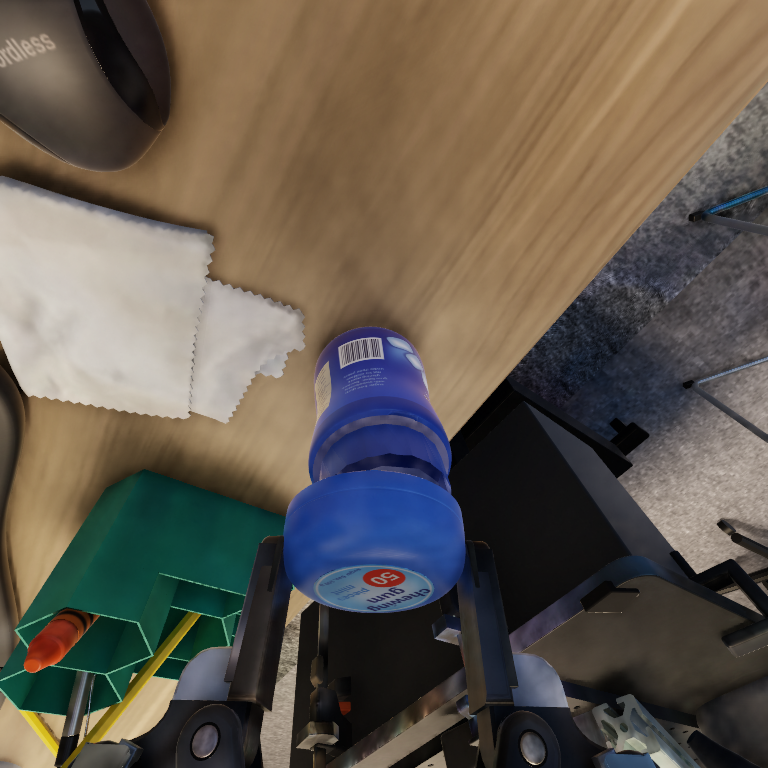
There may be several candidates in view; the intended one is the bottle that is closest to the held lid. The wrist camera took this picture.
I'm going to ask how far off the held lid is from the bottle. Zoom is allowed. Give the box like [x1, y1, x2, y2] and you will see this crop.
[170, 340, 440, 610]
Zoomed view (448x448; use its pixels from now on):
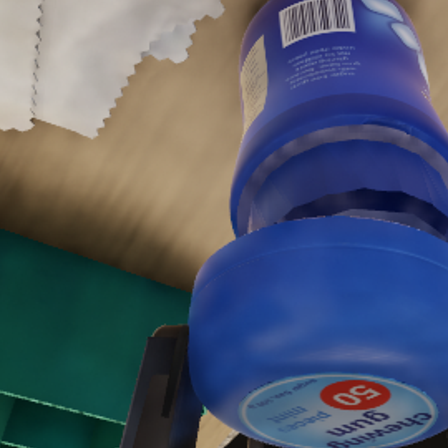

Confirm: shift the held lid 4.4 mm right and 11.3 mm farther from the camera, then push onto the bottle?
Not yet. Tilt the held lid's back end 6° right and 12° closer to the camera, pivoting on its leading end. Then make that move, and guide it straight on.

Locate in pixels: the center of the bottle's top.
(360, 284)

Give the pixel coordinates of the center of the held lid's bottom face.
(339, 296)

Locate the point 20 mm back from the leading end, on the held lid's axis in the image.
(339, 408)

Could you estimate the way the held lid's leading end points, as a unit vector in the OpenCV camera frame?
[-0.01, -0.69, 0.72]

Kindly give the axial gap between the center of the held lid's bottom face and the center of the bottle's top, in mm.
12.1 mm

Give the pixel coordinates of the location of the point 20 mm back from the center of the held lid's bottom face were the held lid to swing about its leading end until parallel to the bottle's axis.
(349, 394)

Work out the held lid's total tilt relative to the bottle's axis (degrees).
13°
